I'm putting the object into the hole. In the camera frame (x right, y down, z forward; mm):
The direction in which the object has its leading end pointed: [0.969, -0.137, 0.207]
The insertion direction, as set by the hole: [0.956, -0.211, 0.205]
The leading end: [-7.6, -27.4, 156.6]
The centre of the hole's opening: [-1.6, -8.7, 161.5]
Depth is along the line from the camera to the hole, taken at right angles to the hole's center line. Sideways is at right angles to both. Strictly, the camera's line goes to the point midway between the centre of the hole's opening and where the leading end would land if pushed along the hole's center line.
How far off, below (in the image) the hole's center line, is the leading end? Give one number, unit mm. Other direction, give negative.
-19.9
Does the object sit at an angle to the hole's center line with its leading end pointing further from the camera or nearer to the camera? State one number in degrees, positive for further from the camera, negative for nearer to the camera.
0
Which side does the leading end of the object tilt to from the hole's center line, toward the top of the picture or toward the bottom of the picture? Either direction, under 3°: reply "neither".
down
